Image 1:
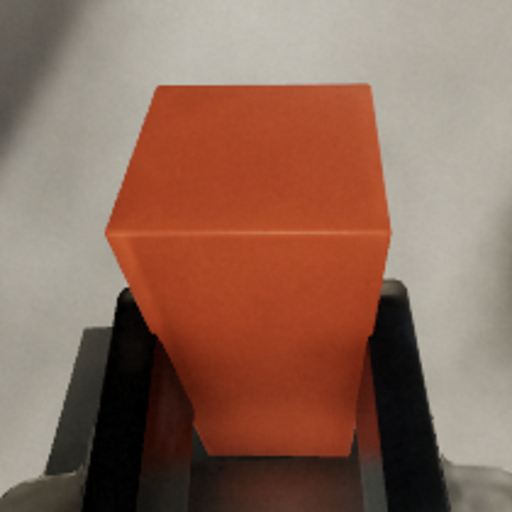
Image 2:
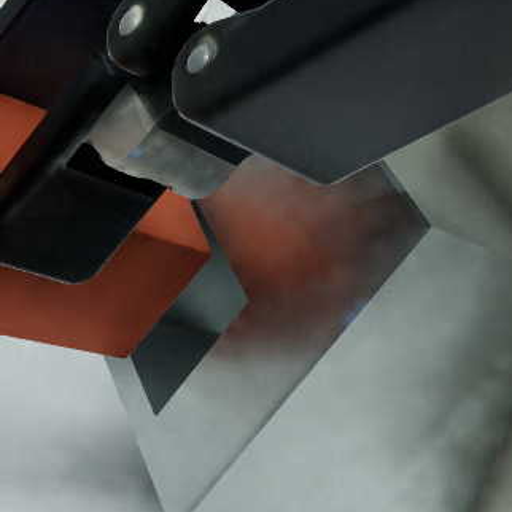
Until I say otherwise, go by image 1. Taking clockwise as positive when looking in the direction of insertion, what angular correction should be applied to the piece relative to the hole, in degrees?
-3°

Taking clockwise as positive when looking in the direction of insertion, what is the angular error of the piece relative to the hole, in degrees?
3°

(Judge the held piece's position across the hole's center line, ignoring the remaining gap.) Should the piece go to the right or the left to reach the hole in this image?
The left

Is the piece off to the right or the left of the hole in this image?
The right

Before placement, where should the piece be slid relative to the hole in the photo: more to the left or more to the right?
It should be slid more to the left.

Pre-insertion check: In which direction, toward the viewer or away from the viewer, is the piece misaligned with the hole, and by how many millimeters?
Toward the viewer, 3 mm

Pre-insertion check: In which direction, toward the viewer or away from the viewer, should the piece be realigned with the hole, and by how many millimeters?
Away from the viewer, 3 mm

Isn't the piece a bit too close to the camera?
Yes
